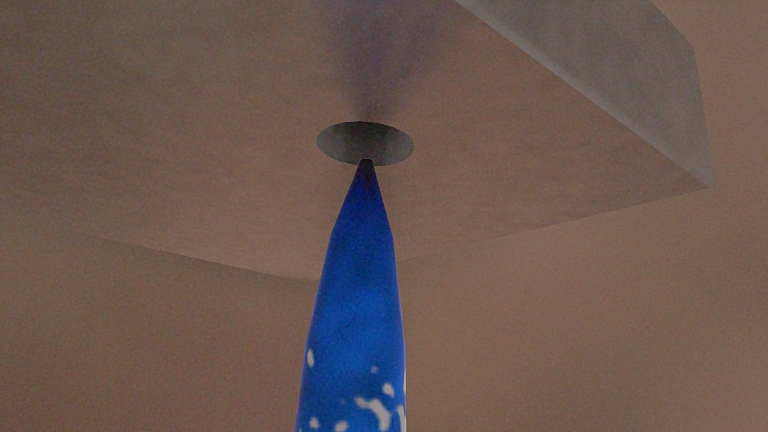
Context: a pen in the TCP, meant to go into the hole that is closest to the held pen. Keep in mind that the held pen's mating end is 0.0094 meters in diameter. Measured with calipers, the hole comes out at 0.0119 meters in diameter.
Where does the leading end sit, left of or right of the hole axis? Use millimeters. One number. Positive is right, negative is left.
0
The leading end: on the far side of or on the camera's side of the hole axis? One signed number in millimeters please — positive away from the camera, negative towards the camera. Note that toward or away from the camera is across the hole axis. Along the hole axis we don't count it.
0
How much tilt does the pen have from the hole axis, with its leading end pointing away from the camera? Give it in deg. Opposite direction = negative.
5
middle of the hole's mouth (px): [365, 145]
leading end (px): [366, 161]
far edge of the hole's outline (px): [364, 166]
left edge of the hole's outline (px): [315, 142]
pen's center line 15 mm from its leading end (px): [359, 280]
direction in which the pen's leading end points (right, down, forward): [0.04, -0.91, 0.41]
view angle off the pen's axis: 60 degrees
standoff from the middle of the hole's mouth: 2 mm
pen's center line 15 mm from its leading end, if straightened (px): [357, 283]
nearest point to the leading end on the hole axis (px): [364, 161]
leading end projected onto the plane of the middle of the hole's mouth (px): [367, 145]
